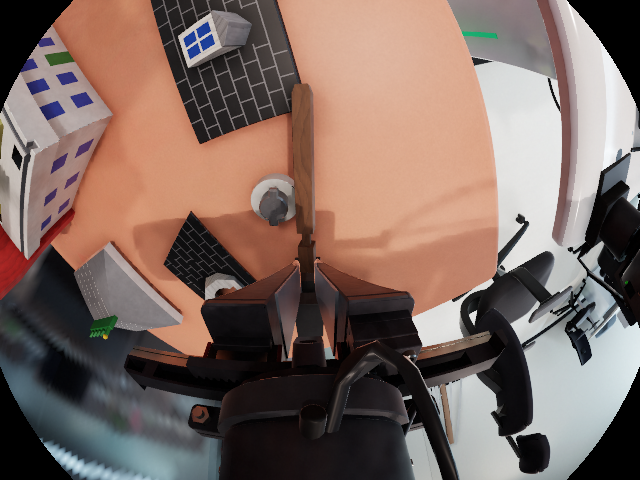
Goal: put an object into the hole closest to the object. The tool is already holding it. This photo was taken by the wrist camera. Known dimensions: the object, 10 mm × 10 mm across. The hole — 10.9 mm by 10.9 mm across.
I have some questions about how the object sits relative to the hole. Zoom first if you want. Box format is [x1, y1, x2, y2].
[260, 220, 360, 320]
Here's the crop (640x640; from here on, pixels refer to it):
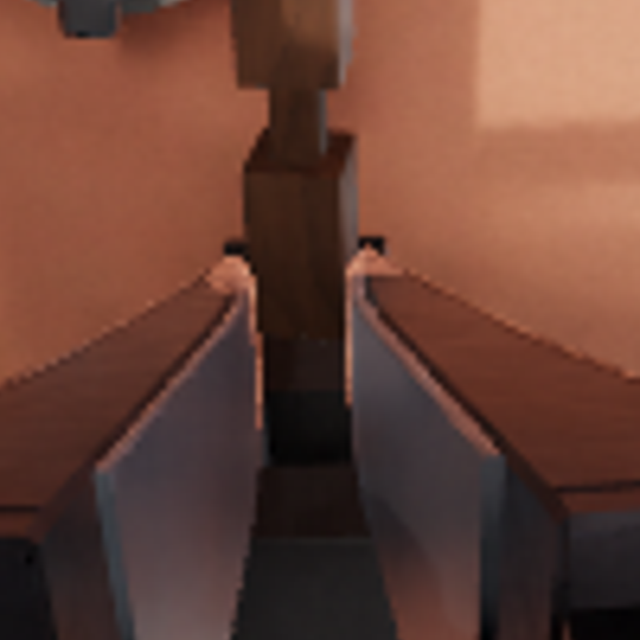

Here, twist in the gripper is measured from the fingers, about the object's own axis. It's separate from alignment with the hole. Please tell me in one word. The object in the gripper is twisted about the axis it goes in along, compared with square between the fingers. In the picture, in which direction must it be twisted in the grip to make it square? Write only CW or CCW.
CCW

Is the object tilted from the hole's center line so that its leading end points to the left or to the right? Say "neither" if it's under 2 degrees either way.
neither

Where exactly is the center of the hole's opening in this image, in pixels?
(312, 427)

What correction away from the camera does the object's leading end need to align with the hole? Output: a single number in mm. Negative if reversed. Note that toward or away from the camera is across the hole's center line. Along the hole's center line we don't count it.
-3.4

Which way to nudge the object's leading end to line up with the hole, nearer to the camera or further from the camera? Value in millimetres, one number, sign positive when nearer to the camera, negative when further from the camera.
3.4

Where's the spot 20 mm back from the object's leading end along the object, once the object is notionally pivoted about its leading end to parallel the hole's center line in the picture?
(298, 167)

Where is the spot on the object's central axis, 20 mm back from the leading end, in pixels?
(299, 147)

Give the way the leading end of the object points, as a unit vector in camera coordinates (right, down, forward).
[0.01, 0.88, 0.47]

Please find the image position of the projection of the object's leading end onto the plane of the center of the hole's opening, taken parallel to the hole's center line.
(311, 404)

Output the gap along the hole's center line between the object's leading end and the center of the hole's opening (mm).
14.8

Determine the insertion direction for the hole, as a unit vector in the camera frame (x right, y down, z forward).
[0.00, 0.79, 0.62]

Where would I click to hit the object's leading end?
(306, 312)

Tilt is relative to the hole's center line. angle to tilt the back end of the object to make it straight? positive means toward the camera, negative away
+10°
